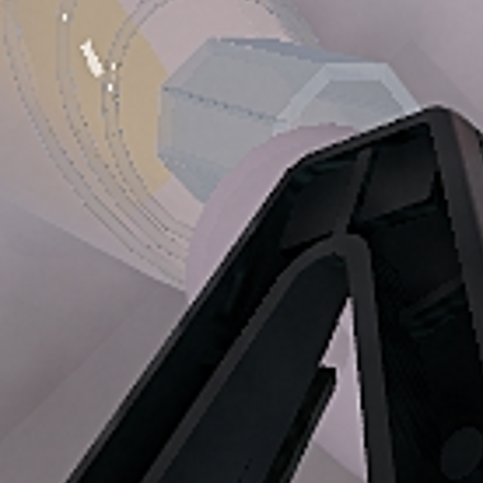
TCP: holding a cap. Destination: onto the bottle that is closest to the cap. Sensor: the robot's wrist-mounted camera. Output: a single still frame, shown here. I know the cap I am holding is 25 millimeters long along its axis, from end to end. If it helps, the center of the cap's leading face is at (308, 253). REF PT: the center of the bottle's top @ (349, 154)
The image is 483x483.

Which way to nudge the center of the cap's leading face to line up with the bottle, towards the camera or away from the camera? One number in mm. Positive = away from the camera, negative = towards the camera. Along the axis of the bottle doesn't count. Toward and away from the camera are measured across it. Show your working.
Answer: Leading end at (308, 253), bottle at (349, 154)
Gap along the axis ≈ 7.1 mm
Pushed straight on, it lands at (262, 234)
Its miss has a component of 54.4 px towards the camera
Scale that way ≈ 9.85 px/mm
Offset = 54.4 / 9.85 = 5.5 mm
Final answer: 5.5
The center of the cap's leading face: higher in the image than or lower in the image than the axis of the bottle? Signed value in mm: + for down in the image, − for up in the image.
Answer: 8.7
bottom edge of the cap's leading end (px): (255, 378)
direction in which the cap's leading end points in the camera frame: [-0.58, -0.20, 0.79]
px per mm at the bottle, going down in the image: 11.8
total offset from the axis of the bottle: 10.3 mm
